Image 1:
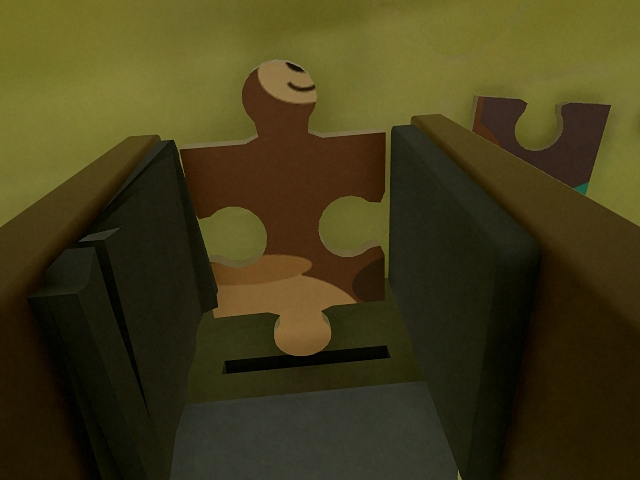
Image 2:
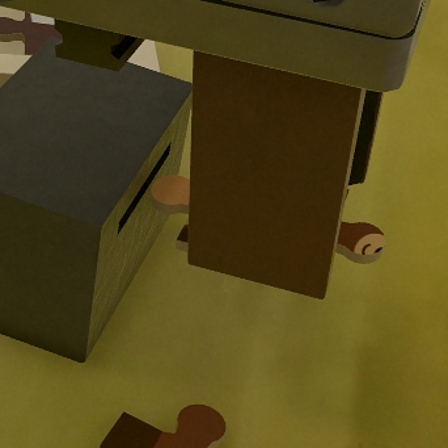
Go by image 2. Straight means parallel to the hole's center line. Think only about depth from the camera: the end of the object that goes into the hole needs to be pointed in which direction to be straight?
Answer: Toward the camera
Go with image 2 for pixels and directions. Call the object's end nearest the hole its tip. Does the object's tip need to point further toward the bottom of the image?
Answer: No
